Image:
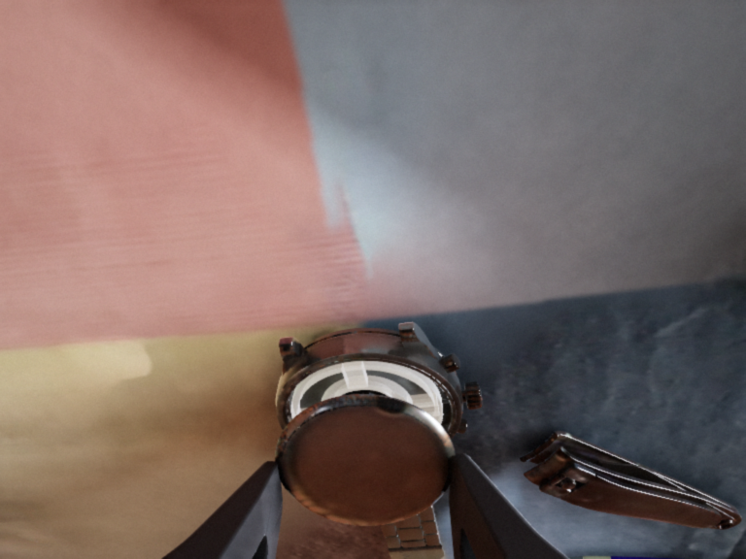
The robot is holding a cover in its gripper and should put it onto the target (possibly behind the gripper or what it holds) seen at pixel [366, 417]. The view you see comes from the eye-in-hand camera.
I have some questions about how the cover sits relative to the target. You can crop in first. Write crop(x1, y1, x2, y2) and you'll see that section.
crop(230, 299, 490, 559)
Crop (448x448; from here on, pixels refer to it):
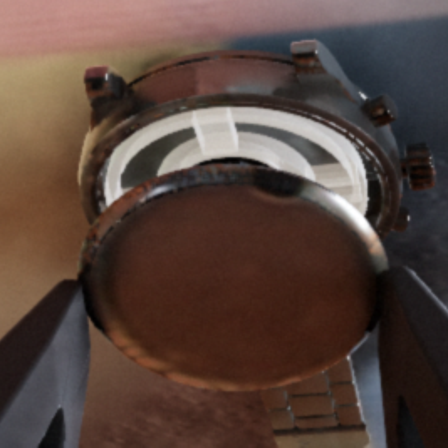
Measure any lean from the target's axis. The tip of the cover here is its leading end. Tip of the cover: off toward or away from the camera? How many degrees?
Away, 10.5°
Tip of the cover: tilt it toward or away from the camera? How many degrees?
Toward, 10.5°
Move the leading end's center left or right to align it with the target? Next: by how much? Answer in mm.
0 mm
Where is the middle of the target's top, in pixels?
(235, 205)
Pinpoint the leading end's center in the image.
(233, 279)
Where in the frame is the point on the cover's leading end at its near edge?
(238, 159)
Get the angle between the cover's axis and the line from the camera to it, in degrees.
47.6 degrees
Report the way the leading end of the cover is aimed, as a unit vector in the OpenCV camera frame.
[0.02, -0.46, 0.89]
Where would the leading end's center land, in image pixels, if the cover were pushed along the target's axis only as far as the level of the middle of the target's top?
(236, 209)
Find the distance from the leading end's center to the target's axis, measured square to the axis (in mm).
1 mm
